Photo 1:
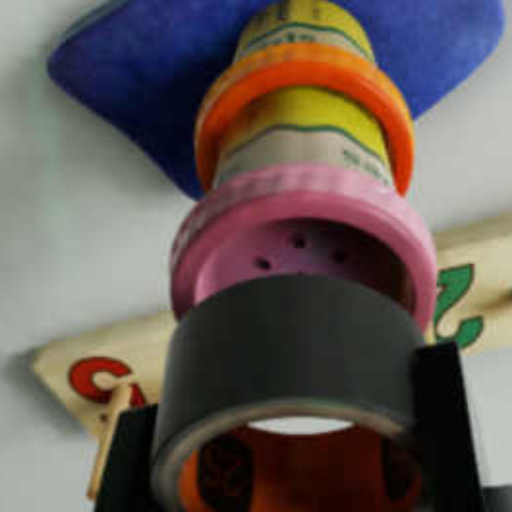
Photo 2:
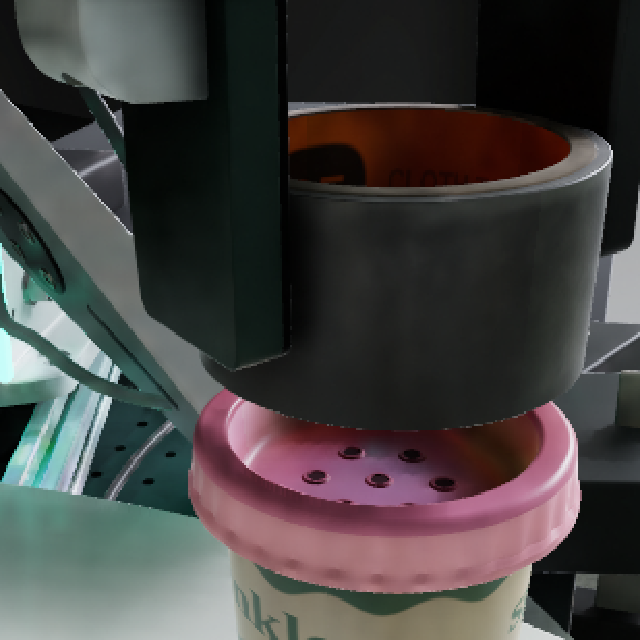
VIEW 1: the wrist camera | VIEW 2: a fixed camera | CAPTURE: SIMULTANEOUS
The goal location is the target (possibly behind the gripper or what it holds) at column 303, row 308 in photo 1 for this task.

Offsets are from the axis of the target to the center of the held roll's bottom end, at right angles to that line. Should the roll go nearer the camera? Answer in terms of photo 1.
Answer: Yes
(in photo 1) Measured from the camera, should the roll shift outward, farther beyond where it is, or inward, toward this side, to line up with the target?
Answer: Inward
